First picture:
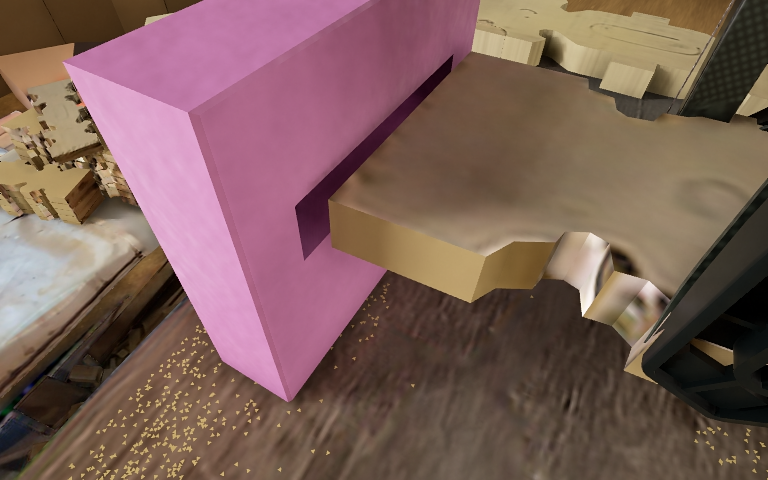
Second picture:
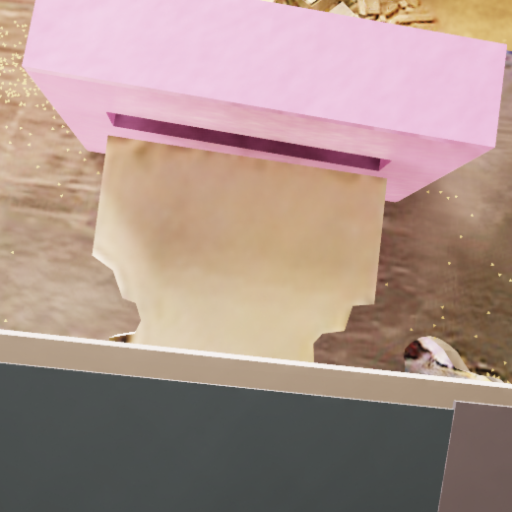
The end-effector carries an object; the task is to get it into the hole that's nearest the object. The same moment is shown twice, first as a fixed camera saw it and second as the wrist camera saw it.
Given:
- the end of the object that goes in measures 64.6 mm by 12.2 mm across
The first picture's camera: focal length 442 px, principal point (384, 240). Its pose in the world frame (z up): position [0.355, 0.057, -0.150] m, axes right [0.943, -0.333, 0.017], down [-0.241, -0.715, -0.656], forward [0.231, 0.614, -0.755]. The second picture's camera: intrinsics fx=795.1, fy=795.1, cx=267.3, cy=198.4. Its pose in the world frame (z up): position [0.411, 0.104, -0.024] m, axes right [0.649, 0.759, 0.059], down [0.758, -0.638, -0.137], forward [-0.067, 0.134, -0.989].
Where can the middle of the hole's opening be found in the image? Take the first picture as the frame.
(389, 142)

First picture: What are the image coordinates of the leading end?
(411, 133)

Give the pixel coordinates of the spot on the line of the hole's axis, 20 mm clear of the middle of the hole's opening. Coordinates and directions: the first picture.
(470, 172)

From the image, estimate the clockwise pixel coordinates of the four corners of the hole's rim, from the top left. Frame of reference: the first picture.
(294, 206), (453, 53), (446, 104), (304, 261)

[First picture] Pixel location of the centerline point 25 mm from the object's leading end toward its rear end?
(521, 170)

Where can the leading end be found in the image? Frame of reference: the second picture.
(247, 160)

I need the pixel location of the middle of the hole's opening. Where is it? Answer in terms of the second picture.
(248, 142)

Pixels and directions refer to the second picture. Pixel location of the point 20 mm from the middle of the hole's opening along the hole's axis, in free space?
(235, 224)

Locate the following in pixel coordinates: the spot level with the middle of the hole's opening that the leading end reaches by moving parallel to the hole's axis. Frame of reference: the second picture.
(251, 139)

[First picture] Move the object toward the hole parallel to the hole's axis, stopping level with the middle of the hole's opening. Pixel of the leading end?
(390, 126)

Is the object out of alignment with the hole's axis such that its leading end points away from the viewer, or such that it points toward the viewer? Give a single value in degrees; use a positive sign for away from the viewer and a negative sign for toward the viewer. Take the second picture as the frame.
1

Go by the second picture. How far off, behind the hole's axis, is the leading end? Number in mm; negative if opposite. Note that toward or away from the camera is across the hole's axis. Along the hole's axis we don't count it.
-4

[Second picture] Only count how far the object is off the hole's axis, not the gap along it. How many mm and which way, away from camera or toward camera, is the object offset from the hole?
4 mm toward the camera.

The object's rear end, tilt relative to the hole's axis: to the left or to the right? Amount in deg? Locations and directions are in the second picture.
1° right

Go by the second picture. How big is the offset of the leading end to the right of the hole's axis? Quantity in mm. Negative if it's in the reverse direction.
0

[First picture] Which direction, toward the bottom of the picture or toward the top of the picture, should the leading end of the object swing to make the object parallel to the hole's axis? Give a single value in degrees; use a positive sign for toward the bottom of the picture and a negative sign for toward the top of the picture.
-1

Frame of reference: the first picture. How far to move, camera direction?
2 mm away from the camera.

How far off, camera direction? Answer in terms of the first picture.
2 mm too close to the camera.
